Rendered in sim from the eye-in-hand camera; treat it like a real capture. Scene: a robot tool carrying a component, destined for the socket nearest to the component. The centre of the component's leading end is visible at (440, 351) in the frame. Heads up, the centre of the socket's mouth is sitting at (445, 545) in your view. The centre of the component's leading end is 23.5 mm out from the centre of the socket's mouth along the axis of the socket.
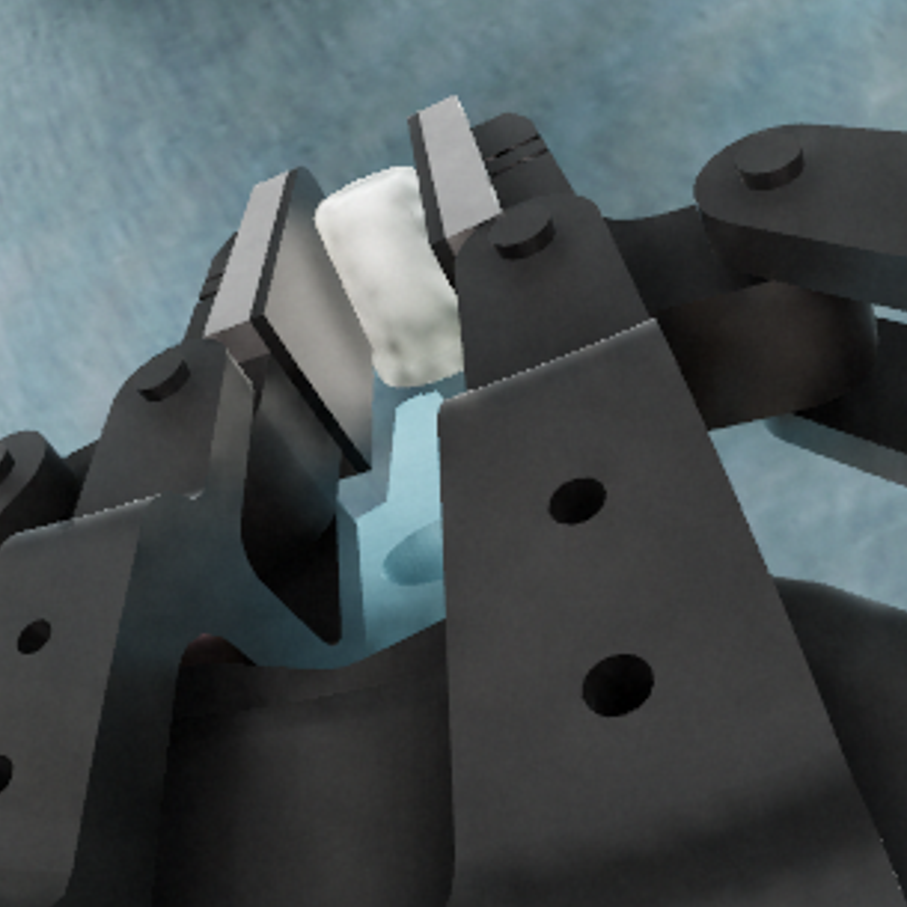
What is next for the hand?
Tilt the component's back end 10° further from the camera, pivoting on its leading end. Move the component 9.8 mm to the left and 2.3 mm nearer to the camera. Then guide it straight in.
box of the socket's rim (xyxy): [381, 508, 511, 585]
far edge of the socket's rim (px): (437, 520)
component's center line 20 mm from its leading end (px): (373, 210)
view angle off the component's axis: 67°
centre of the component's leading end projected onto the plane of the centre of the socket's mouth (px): (513, 506)
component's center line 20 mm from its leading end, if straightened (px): (375, 205)
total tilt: 11°
